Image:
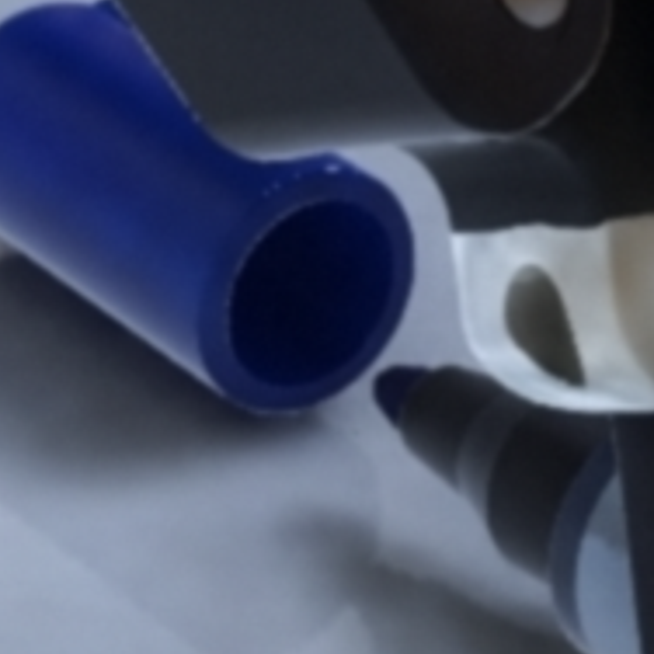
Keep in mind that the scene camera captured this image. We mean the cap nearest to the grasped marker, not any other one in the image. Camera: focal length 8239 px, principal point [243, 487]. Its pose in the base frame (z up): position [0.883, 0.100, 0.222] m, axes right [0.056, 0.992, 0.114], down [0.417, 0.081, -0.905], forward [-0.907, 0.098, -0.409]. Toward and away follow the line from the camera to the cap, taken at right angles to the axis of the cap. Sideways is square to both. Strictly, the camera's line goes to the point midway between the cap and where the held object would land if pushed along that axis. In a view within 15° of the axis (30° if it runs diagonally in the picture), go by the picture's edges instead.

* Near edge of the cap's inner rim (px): [248, 251]
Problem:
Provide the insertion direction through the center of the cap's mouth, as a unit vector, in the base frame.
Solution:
[-0.85, -0.52, 0.00]
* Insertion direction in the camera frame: [-0.57, -0.40, 0.72]
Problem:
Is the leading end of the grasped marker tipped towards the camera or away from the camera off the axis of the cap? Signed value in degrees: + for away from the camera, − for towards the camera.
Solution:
3
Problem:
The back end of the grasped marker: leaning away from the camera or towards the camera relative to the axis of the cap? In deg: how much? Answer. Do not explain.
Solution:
Towards, 3°
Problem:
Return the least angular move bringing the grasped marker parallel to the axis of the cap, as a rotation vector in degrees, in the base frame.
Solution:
[-2, 4, 1]
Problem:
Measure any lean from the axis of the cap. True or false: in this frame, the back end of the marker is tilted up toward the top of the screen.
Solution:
True
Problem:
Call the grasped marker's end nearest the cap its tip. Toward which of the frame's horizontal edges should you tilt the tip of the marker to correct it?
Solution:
Toward the top edge
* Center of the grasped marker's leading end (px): [380, 380]
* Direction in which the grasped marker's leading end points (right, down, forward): [-0.56, -0.32, 0.76]
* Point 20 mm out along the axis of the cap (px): [486, 410]
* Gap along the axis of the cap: 9.2 mm
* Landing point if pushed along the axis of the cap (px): [300, 327]
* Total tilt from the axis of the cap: 5°
